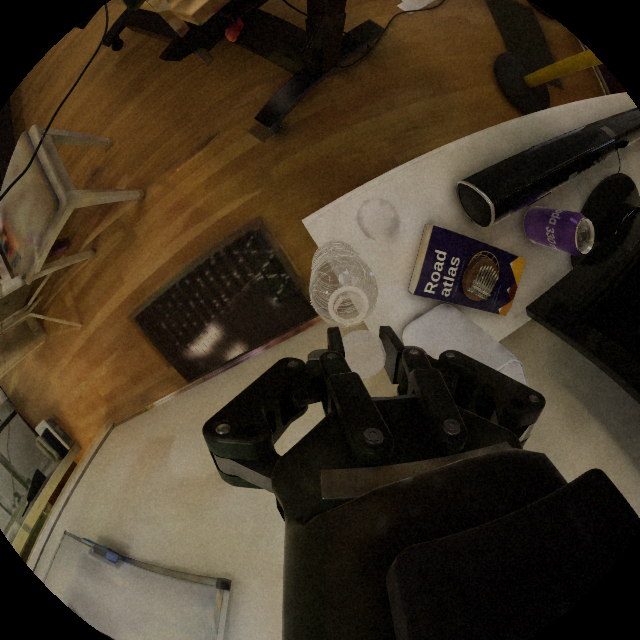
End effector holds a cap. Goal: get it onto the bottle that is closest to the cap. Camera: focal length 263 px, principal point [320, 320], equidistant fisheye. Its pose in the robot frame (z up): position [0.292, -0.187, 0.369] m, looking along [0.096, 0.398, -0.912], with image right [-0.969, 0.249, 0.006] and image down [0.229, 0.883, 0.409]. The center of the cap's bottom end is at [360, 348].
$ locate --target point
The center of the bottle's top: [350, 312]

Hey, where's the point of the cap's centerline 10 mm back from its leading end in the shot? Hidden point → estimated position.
[362, 358]
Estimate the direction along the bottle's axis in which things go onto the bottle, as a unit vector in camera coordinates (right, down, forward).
[-0.01, -0.41, 0.91]
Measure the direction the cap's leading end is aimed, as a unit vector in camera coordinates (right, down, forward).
[-0.02, -0.50, 0.87]
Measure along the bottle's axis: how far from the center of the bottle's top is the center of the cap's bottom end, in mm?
34.1 mm
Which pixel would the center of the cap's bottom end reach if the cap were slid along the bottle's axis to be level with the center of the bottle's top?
[353, 325]
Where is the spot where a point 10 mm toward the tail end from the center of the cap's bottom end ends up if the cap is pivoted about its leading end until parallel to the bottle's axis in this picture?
[362, 357]
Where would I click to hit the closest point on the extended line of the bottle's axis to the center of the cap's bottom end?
[356, 333]
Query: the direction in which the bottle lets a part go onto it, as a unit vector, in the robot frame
[0.00, 0.00, -1.00]
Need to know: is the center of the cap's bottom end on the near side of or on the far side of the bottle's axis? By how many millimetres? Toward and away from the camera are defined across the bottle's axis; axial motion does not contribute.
far side, 11.6 mm
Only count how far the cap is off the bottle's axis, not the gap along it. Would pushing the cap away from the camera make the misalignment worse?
Yes
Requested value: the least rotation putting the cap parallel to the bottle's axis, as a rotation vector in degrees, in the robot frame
[6, -1, 0]
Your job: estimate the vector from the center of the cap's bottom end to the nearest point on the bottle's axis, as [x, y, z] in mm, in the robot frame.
[0.2, -11.6, 0.0]
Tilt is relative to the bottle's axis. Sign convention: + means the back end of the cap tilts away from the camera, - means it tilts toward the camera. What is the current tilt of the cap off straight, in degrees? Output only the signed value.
+6
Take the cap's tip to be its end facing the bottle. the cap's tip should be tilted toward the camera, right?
no
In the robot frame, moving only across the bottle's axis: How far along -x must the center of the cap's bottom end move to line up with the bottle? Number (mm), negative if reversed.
-0.2
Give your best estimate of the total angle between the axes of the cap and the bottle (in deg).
6 degrees
